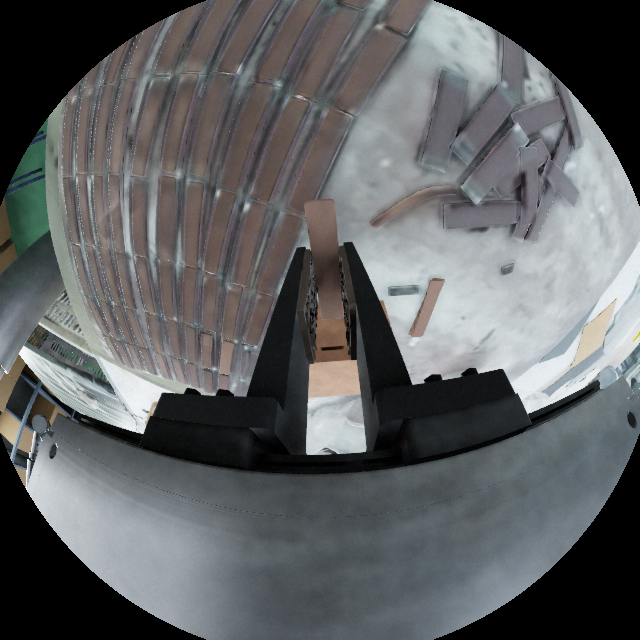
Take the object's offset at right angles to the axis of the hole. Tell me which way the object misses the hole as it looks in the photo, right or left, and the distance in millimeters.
Right, 2.3 millimeters
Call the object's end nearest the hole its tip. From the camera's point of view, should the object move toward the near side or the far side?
Toward the far side.
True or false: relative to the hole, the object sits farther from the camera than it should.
False
